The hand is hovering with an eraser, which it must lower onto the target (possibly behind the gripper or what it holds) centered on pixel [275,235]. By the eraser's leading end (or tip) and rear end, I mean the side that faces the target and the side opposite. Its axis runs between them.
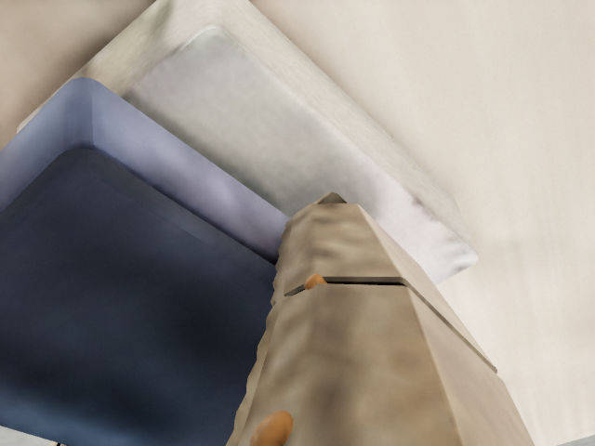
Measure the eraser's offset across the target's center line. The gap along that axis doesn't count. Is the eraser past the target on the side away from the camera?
Yes
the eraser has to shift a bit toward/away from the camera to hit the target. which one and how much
toward, 9 mm
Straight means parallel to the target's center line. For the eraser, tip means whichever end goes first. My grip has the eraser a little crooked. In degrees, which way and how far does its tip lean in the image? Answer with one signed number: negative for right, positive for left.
4°
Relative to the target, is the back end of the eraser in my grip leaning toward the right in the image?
Yes
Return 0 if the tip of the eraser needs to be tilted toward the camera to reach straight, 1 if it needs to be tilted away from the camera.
0
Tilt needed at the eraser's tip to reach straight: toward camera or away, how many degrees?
Toward, 6°
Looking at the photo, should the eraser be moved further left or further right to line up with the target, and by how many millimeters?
Further right, 15 mm
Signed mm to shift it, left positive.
-15 mm
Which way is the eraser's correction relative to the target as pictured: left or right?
Right
